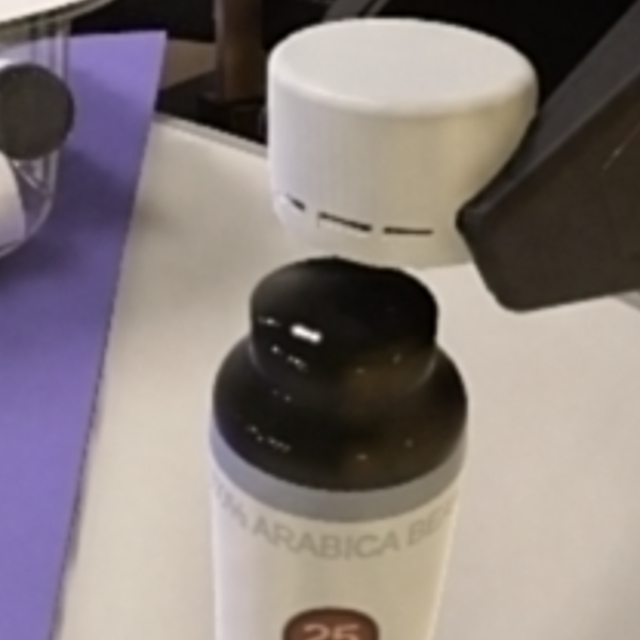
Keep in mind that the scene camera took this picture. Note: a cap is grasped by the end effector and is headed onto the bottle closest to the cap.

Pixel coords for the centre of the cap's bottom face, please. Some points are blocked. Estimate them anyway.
[397, 206]

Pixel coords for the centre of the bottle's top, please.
[344, 303]

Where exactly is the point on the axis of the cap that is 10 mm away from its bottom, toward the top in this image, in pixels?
[401, 96]

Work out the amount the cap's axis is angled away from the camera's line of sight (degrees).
62.6°

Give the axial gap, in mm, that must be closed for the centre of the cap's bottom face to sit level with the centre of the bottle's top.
7 mm

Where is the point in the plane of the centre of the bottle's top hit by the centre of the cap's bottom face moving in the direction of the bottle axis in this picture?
[393, 277]

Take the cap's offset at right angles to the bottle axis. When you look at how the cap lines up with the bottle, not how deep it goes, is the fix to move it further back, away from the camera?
No

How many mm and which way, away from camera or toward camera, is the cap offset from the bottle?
5 mm away from the camera.
